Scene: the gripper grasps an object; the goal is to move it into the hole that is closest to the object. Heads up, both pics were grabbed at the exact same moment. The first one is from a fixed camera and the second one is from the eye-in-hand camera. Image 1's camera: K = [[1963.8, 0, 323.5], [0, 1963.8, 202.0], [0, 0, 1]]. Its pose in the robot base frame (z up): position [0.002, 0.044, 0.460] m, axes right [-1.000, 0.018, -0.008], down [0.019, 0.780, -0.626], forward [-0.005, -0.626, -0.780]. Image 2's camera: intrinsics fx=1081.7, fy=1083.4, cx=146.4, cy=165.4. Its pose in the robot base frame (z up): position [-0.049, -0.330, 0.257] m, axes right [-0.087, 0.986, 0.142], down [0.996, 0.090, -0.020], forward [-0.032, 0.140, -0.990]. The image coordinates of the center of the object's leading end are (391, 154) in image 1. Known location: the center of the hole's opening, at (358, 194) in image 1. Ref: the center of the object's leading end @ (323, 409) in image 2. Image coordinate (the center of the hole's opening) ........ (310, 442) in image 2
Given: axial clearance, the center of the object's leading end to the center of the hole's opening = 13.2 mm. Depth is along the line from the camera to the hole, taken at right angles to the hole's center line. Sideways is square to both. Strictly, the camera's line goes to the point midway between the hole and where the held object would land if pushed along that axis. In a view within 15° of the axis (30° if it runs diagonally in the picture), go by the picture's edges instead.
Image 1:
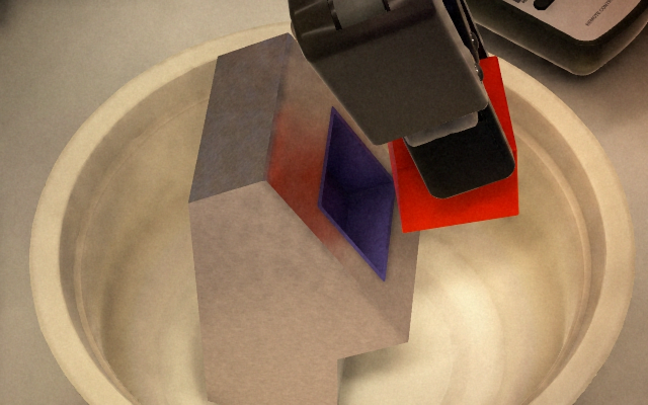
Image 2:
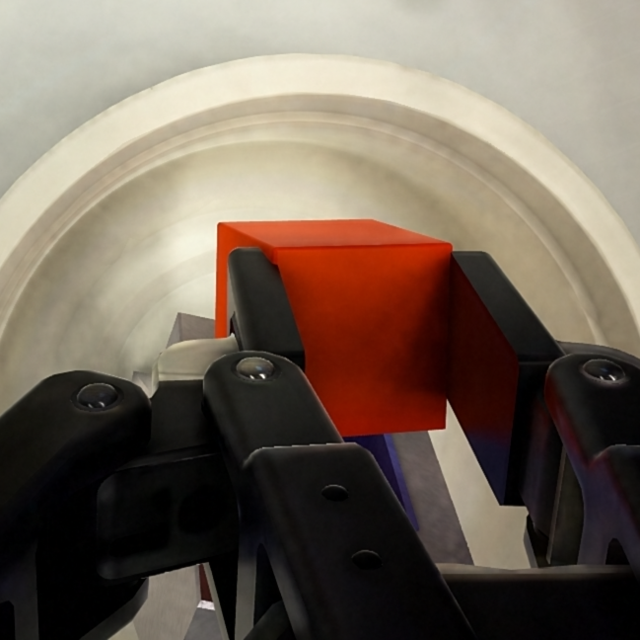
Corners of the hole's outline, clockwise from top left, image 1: (334, 112), (393, 183), (382, 275), (320, 205)
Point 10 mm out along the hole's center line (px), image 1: (392, 184)
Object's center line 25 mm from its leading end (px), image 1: (490, 139)
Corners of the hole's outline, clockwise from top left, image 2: (222, 370), (373, 400), (410, 524), (236, 491)
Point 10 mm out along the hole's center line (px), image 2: (329, 400)
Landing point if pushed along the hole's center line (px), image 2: (297, 466)
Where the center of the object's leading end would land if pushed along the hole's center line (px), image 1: (346, 167)
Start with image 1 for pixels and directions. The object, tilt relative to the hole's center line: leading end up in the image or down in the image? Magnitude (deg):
Up, 8 degrees
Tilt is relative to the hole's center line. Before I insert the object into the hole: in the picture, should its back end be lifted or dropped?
Lifted
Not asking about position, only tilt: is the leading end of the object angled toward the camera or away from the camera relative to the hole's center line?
Toward
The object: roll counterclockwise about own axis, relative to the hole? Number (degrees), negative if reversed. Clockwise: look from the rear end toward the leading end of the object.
9
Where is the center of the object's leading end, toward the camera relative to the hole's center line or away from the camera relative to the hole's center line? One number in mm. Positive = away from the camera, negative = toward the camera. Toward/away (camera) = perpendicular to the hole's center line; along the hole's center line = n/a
-2.4
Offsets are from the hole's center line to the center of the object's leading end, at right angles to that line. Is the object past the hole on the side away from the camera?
No
